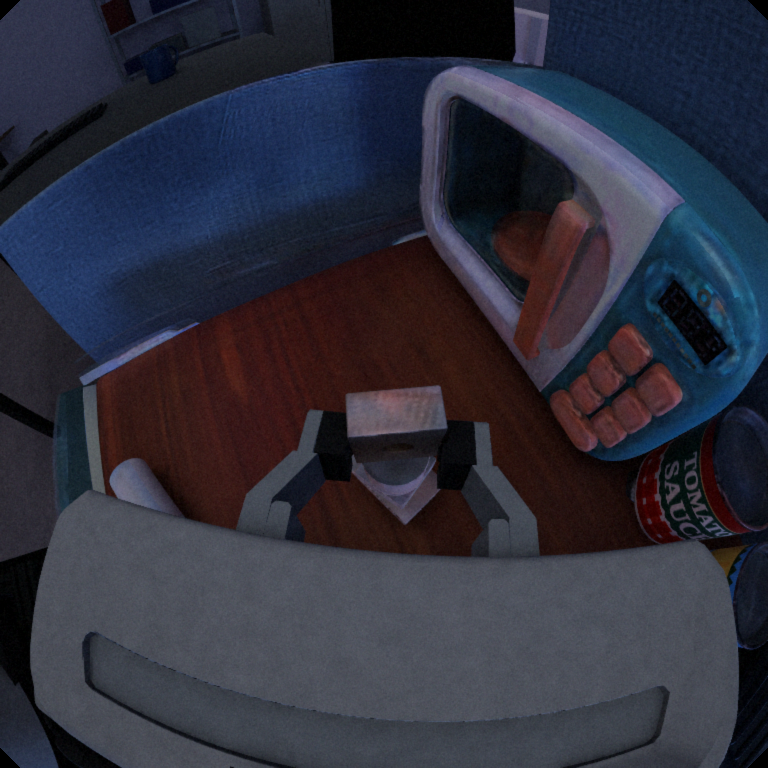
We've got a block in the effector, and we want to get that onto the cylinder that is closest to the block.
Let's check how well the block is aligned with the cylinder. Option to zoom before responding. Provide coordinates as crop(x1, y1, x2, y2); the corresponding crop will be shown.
crop(320, 380, 460, 520)
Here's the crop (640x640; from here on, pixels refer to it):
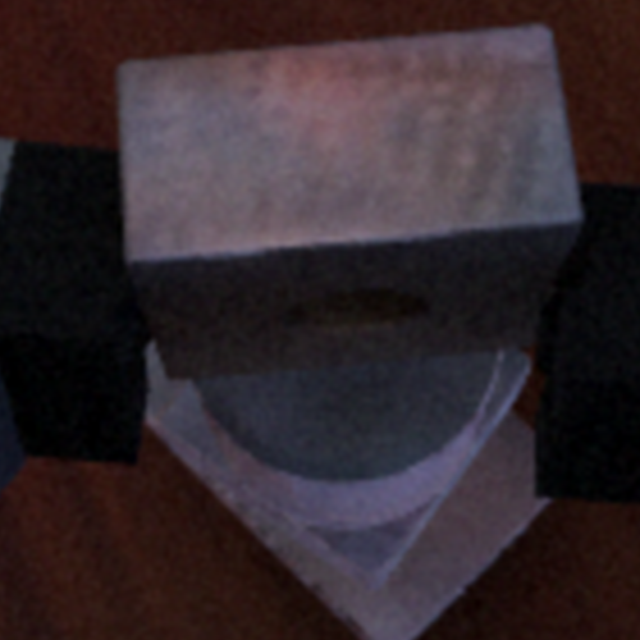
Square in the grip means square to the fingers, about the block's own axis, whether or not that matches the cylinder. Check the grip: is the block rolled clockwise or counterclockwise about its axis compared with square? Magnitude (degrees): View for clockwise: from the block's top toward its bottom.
counterclockwise, 10°
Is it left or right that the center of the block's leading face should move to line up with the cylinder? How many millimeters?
0 mm
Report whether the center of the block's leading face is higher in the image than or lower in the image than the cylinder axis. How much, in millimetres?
0 mm
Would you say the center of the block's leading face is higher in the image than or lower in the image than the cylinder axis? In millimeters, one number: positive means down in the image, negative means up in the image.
0
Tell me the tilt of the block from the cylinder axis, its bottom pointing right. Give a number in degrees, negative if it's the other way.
-1
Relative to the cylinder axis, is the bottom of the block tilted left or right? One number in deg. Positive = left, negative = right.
1
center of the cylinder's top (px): [343, 327]
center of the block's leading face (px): [342, 281]
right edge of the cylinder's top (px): [505, 324]
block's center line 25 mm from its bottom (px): [345, 162]
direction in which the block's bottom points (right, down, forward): [0.02, 0.46, 0.89]
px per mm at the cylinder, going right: 11.1
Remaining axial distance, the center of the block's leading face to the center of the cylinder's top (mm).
Unclear when looking along the axis: roughly 14 to 30 mm. A look from the side would settle it.
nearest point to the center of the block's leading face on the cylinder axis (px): [342, 275]
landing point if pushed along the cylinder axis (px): [343, 332]
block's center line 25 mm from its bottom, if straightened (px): [340, 177]
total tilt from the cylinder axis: 3°
